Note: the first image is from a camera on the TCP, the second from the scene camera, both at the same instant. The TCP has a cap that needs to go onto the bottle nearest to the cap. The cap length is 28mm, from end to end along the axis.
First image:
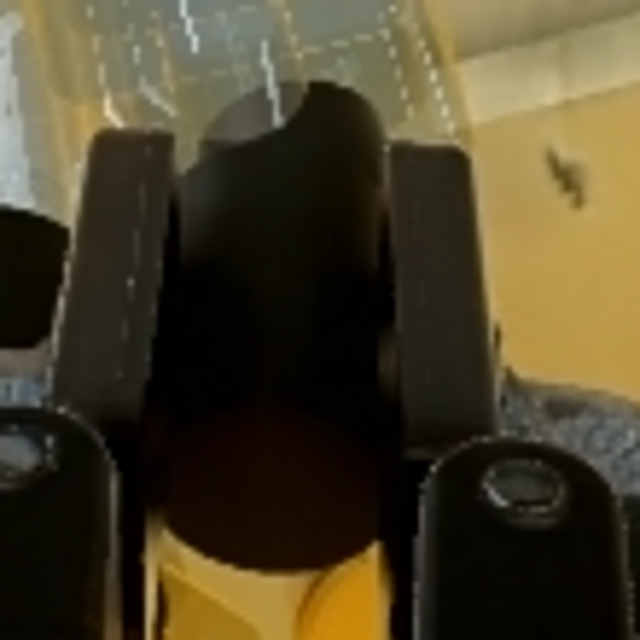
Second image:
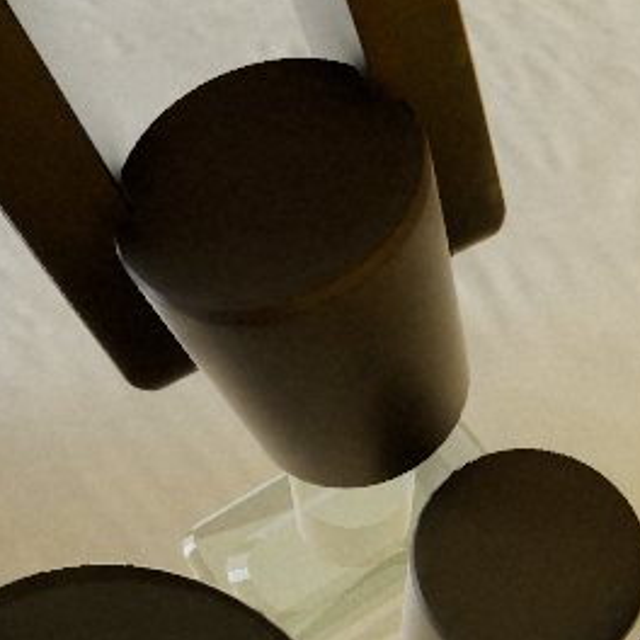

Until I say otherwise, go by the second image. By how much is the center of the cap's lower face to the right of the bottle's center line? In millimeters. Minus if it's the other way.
0
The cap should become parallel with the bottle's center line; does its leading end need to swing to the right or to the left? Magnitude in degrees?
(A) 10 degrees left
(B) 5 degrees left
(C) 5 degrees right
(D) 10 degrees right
A
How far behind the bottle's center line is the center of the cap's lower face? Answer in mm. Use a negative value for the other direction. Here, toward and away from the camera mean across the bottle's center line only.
0
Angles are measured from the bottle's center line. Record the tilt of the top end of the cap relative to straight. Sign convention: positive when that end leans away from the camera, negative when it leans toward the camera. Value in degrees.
-5°
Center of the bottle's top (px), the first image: x=239, y=89
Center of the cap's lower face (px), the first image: x=277, y=226
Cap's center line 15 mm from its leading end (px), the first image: x=273, y=364
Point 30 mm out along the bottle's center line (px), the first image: x=302, y=342
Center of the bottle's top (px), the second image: x=352, y=469
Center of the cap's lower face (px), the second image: x=353, y=378
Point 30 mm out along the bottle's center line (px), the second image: x=346, y=284
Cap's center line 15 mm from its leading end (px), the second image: x=311, y=282
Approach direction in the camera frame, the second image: [0.00, 0.45, 0.89]
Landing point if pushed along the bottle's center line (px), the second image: x=355, y=468
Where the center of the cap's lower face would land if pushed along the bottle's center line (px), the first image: x=242, y=90
